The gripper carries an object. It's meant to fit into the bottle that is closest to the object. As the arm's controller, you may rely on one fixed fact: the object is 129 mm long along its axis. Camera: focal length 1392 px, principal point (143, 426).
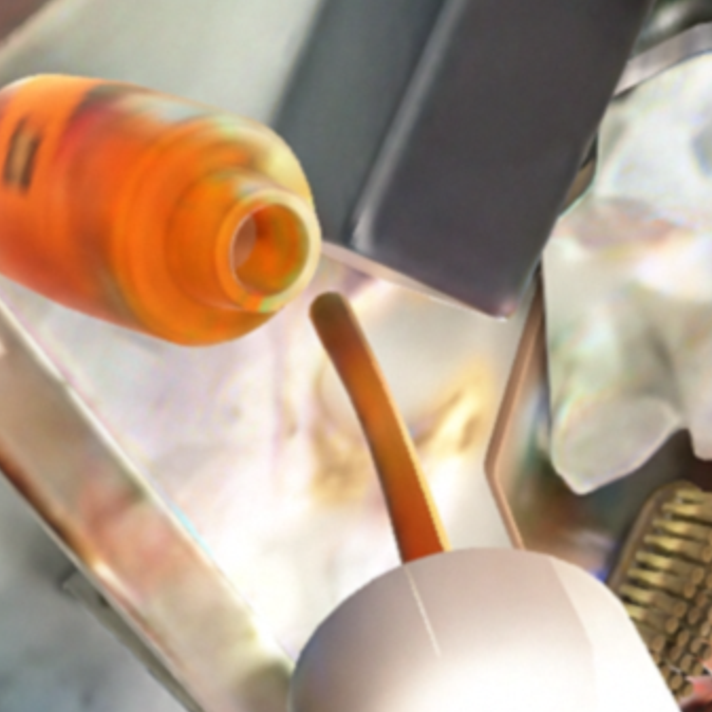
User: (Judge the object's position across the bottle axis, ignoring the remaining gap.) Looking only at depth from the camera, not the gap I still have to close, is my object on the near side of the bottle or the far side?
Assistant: It's on the far side.
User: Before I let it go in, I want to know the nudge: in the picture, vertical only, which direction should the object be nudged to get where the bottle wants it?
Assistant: Up
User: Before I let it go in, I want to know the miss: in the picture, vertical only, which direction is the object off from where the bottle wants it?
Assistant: Down
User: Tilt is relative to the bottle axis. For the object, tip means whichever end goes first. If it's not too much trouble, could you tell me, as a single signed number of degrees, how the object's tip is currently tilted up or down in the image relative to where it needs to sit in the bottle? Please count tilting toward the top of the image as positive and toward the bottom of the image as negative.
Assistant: +20°
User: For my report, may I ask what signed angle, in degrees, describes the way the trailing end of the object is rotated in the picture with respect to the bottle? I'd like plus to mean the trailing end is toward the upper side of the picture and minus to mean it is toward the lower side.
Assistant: -20°
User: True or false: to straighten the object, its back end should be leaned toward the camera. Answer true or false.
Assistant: false
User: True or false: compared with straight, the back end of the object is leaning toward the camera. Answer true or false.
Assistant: true
